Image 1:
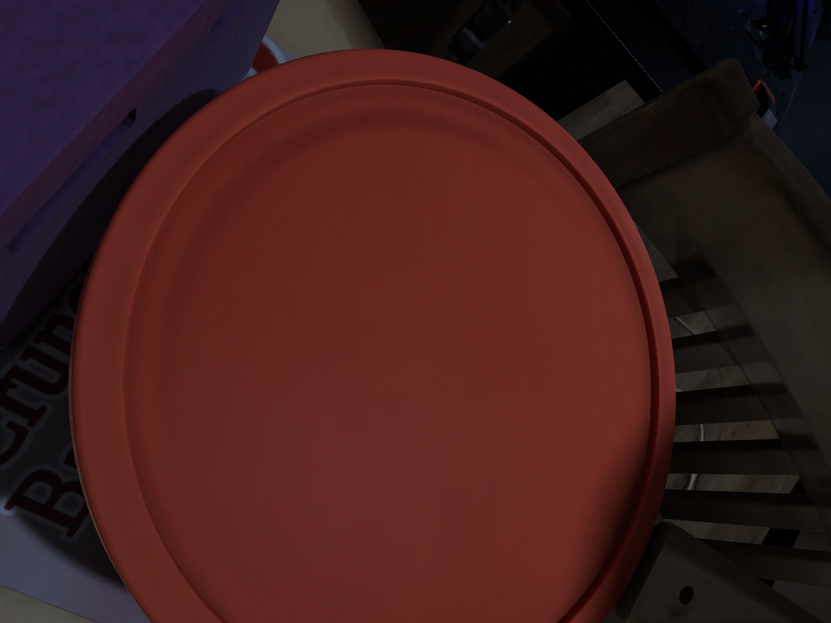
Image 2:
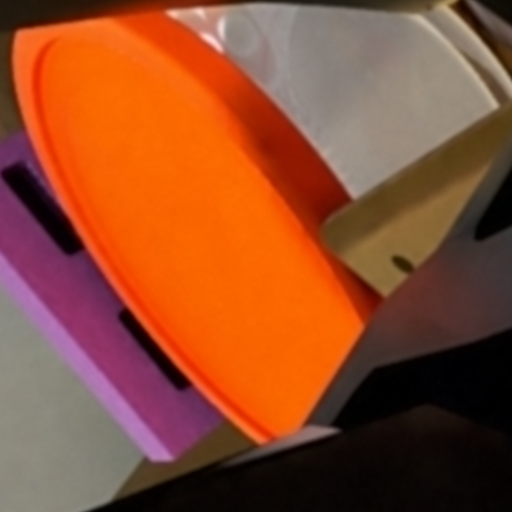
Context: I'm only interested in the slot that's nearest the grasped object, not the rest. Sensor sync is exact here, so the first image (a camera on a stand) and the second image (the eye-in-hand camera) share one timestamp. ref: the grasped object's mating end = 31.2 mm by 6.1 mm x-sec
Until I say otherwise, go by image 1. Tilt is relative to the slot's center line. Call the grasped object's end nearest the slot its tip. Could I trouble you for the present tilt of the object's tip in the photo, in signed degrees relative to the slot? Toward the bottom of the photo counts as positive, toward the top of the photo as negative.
+3.8°
